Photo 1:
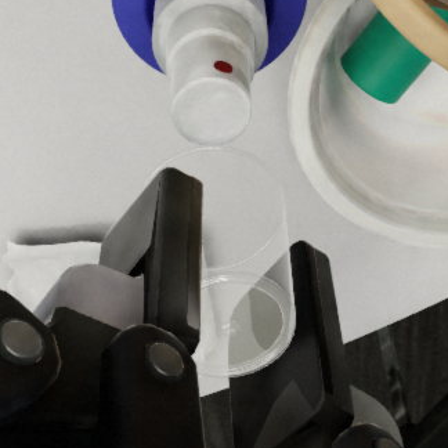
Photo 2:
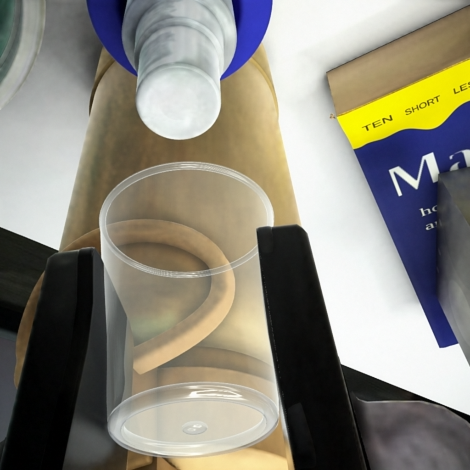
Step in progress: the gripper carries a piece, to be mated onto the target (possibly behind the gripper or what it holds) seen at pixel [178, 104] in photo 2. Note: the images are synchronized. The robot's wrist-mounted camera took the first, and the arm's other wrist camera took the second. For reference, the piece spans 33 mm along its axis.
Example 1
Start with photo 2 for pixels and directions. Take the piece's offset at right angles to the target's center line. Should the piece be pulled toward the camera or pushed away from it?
pulled
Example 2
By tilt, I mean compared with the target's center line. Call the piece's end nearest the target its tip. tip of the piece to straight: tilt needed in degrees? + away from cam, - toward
+7°
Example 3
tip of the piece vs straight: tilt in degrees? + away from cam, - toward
-7°
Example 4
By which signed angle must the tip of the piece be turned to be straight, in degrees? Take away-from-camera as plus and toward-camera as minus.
+7°
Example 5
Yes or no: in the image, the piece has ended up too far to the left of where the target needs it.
No
